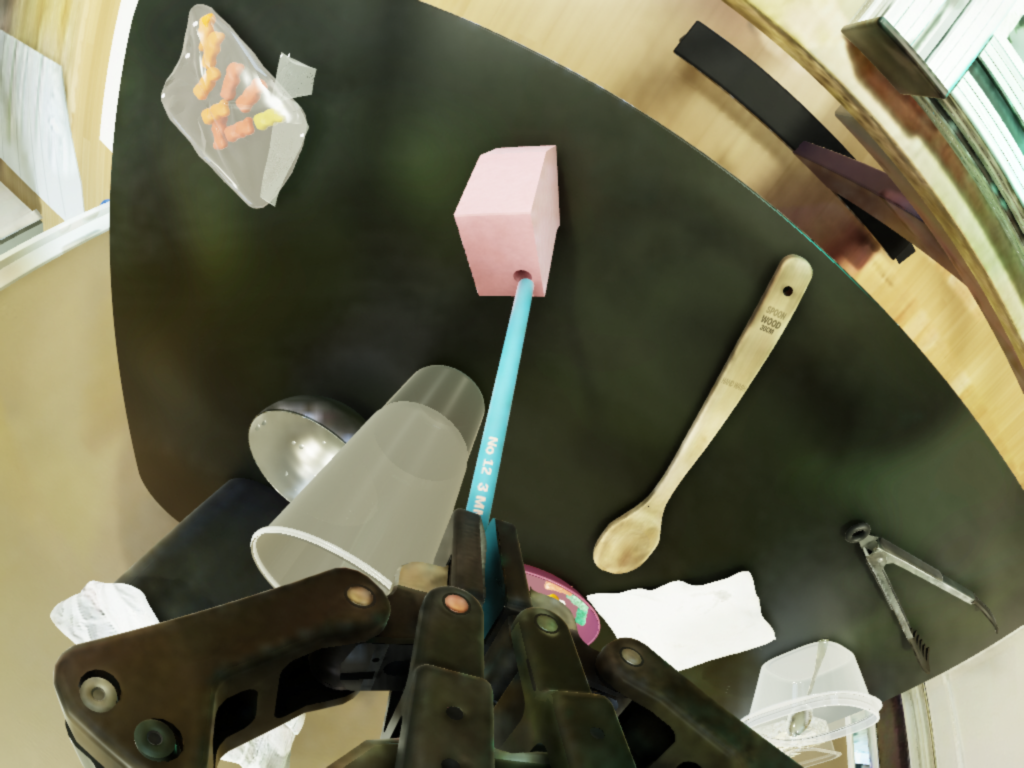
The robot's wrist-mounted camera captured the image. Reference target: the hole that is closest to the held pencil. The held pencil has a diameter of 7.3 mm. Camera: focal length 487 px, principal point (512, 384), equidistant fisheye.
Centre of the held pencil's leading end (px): (526, 283)
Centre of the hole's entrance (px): (522, 276)
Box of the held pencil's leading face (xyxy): [518, 277, 534, 290]
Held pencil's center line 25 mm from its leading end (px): (518, 319)
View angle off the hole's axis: 45°
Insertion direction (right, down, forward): [0.17, -0.83, 0.53]
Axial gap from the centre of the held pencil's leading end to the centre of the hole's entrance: 4.3 mm
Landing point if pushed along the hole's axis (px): (527, 277)

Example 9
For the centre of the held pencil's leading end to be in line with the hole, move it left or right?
Left

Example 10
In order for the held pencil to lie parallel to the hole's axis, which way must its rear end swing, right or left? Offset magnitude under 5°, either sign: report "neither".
neither

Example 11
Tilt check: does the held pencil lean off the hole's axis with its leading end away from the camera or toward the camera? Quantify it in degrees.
Away, 10°

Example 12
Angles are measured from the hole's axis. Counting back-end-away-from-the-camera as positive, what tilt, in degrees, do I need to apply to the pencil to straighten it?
10 degrees
